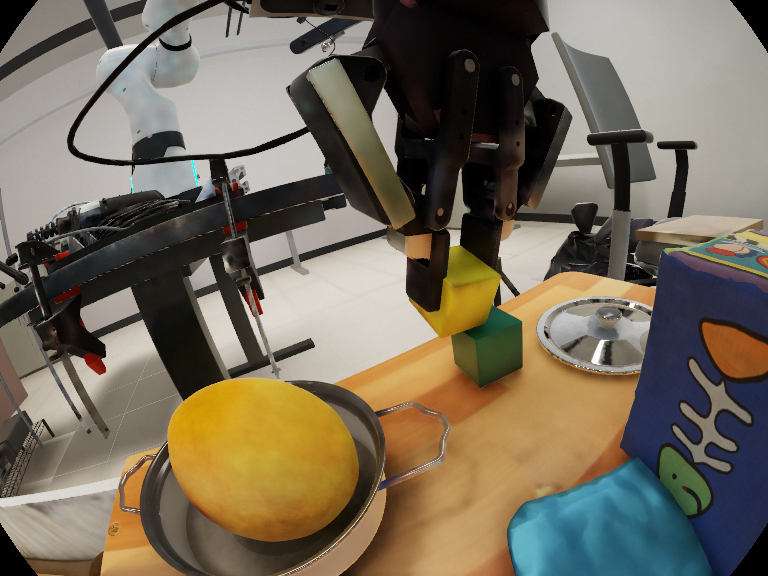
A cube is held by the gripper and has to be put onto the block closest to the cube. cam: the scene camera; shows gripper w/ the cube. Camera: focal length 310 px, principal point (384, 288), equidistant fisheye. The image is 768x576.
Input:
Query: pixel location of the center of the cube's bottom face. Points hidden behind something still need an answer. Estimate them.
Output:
(446, 312)
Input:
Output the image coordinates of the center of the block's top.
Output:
(484, 320)
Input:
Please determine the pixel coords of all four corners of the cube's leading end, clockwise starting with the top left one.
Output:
(407, 300), (451, 289), (486, 323), (440, 339)
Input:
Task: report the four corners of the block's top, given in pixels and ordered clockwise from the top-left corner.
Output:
(447, 319), (491, 303), (523, 320), (475, 340)
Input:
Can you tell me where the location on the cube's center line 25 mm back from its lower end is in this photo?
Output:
(457, 270)
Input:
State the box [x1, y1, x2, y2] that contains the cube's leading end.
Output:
[407, 289, 486, 339]
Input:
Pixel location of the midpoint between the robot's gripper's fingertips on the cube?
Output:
(448, 292)
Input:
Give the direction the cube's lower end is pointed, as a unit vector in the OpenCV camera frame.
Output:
[-0.08, 0.81, 0.58]
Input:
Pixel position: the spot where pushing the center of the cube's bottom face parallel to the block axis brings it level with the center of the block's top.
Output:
(448, 327)
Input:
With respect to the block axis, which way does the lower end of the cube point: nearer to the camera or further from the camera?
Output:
further
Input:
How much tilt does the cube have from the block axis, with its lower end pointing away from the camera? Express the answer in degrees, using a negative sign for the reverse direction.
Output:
15
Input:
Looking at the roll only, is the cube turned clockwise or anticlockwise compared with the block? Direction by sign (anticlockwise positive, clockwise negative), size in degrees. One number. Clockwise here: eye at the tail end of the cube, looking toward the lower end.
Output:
8
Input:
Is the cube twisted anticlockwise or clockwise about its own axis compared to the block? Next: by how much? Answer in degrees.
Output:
anticlockwise, 8 degrees
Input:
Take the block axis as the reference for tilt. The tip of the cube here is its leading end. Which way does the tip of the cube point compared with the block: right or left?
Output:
Left
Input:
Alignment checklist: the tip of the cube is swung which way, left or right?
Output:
left
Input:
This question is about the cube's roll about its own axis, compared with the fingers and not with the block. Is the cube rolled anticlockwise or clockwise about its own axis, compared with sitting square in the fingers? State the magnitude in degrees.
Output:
clockwise, 3 degrees
